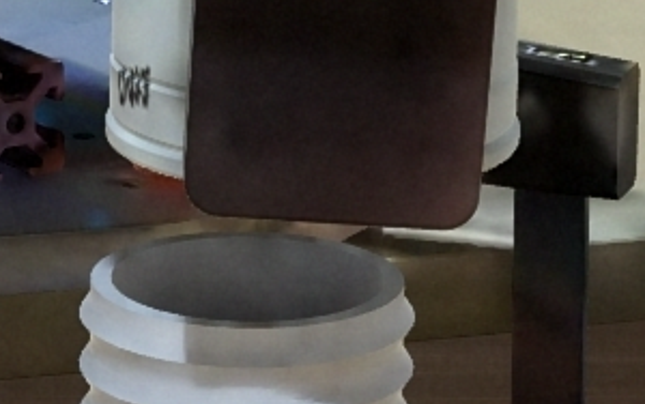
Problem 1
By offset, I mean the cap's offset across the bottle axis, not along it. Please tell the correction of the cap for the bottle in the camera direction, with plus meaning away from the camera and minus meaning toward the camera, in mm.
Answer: +3.9 mm
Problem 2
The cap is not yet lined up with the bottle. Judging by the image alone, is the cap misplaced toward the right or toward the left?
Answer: Toward the right
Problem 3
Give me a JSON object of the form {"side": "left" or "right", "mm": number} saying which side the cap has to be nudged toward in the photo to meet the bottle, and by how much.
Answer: {"side": "left", "mm": 4.9}
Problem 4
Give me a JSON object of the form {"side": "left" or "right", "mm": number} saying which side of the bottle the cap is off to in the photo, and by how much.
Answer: {"side": "right", "mm": 4.9}
